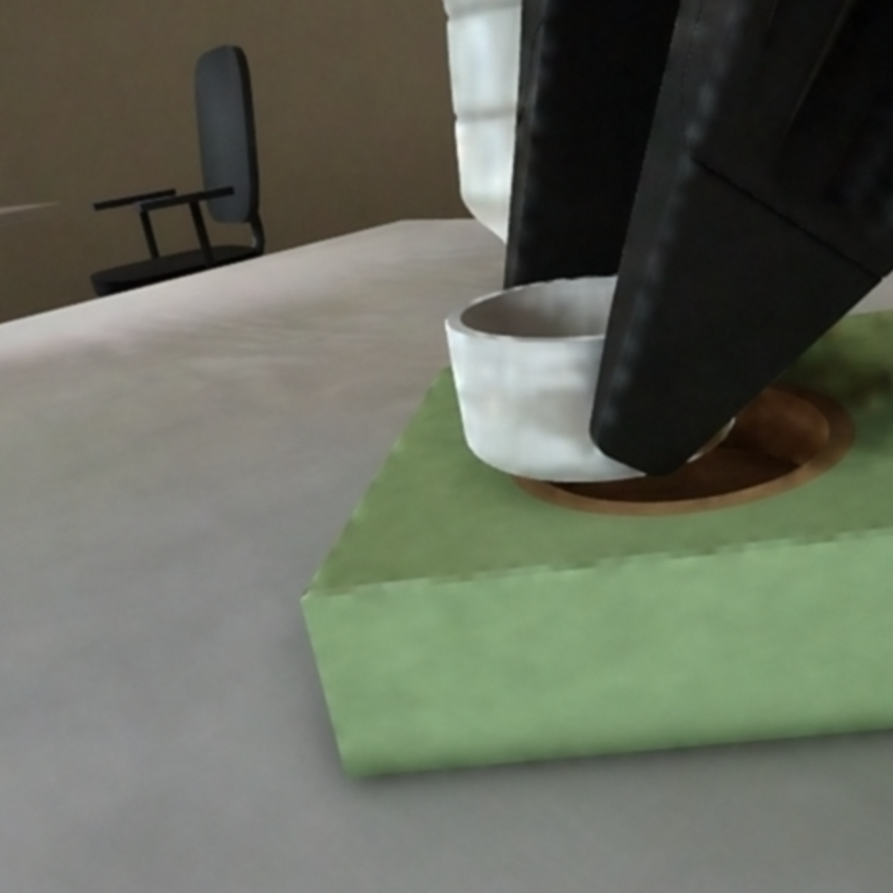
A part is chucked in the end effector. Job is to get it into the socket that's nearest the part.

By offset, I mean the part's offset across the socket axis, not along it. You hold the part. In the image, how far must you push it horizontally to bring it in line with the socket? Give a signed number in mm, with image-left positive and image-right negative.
-10.7 mm

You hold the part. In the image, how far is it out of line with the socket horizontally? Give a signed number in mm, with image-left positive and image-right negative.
+10.7 mm

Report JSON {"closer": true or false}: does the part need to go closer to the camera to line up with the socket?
{"closer": true}

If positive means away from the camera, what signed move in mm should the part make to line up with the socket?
-1.8 mm

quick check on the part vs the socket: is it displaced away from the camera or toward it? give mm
away from the camera, 1.8 mm

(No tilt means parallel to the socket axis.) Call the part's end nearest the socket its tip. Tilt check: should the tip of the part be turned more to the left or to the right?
right

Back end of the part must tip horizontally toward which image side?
Left

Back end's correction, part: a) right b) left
b
